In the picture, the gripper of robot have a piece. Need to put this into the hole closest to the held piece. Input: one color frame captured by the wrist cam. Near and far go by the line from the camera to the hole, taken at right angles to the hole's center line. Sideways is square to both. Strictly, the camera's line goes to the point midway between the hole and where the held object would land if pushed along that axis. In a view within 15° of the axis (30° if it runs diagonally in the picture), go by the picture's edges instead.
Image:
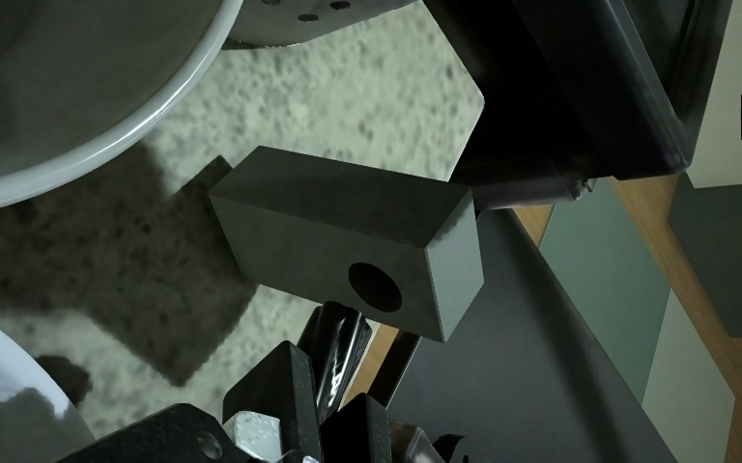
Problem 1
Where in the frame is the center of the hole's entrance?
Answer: (374, 287)
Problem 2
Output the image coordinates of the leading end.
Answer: (344, 318)
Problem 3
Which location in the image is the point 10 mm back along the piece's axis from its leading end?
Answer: (329, 351)
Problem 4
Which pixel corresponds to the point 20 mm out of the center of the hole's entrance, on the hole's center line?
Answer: (336, 338)
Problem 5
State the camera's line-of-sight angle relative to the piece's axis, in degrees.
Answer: 60
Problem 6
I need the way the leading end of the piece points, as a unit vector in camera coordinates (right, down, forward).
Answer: [0.35, -0.72, 0.60]
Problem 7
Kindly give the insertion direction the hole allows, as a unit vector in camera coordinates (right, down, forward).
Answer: [0.52, -0.62, 0.59]
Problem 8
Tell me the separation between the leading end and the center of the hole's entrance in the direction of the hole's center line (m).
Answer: 0.0208
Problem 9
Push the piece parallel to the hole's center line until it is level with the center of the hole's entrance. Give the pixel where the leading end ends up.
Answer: (386, 264)
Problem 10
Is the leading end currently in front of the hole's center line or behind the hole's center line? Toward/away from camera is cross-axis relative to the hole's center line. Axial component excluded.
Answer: In front
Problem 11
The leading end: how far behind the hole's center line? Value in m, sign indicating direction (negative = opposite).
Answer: -0.0126
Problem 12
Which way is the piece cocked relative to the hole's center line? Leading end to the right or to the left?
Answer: Left
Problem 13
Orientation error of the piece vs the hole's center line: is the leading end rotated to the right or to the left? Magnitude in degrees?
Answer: 11 degrees left
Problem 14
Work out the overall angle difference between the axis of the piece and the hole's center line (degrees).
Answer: 11
